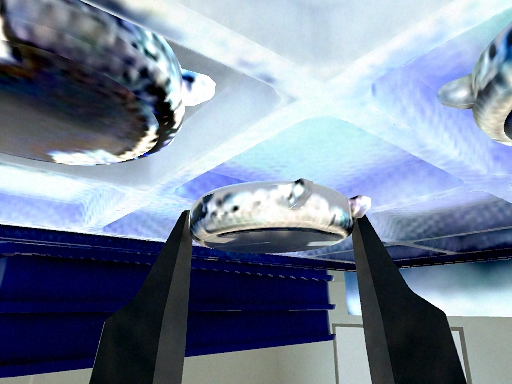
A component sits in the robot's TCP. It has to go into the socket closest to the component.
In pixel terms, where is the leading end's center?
[270, 200]
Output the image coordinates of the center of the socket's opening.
[312, 190]
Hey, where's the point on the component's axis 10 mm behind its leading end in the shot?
[271, 234]
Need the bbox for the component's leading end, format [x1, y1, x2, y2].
[196, 175, 344, 217]
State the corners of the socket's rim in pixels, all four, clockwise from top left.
[162, 194], [322, 111], [473, 185], [308, 223]
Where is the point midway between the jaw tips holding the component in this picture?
[270, 210]
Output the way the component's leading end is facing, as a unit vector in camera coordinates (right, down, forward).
[-0.02, -0.95, 0.31]
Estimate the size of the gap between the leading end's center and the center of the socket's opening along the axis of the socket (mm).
1.4
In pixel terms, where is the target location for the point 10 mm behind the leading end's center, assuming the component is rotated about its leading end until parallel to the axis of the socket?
[270, 234]
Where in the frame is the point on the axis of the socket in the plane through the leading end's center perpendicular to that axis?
[313, 194]
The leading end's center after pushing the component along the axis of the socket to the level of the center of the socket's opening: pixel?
[270, 195]
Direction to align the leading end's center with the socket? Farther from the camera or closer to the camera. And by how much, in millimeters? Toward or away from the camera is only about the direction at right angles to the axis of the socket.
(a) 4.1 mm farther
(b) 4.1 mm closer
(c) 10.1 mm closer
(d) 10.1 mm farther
b
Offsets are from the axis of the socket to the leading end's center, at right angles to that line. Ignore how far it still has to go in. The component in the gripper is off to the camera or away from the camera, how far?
Away from the camera, 4.1 mm.
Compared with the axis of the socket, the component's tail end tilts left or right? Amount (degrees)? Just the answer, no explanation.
1° right
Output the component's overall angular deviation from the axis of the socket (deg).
1
